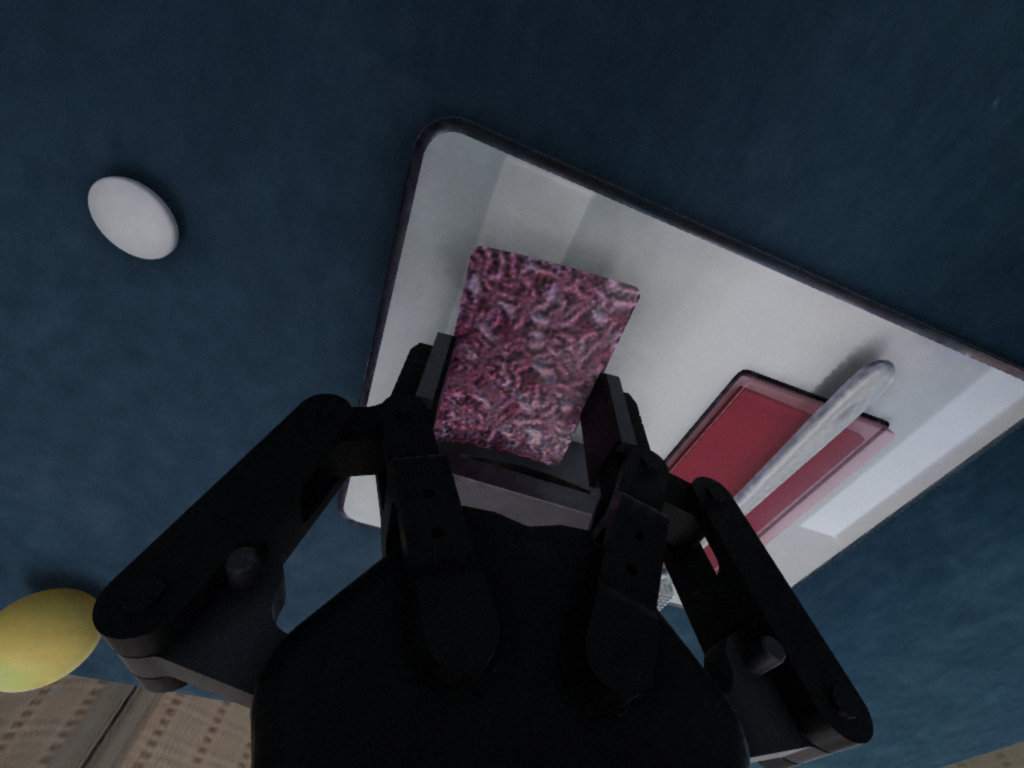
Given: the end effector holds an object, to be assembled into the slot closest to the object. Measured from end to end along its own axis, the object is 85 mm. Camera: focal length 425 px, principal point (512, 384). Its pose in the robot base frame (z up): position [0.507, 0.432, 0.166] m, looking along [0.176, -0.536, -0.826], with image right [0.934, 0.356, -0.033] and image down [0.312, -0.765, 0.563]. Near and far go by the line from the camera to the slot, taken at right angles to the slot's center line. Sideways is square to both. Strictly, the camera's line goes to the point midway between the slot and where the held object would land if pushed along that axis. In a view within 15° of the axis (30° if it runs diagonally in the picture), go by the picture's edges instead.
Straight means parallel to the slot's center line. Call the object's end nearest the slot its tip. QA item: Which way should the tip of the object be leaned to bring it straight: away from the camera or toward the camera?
The tip should be leaned 4° toward the camera.
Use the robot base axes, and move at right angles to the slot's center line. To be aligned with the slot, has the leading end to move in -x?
No
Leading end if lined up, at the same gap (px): (533, 467)
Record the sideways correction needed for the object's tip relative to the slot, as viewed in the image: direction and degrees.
Left, 5°
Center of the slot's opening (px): (530, 472)
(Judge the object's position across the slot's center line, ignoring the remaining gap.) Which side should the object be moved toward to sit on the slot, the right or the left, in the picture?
right
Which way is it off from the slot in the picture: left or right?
Left
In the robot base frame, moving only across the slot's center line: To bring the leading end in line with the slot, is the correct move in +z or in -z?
+z
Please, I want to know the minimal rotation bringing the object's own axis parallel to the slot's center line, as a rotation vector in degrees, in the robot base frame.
[-2, 0, -6]
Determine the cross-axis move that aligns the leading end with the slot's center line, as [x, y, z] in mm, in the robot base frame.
[17.1, 0.0, 2.6]
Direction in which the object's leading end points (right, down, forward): [-0.26, 0.77, 0.58]
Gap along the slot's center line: 3 mm
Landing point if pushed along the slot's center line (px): (493, 457)
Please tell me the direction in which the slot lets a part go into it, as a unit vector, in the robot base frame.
[0.00, -1.00, 0.00]
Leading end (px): (496, 451)
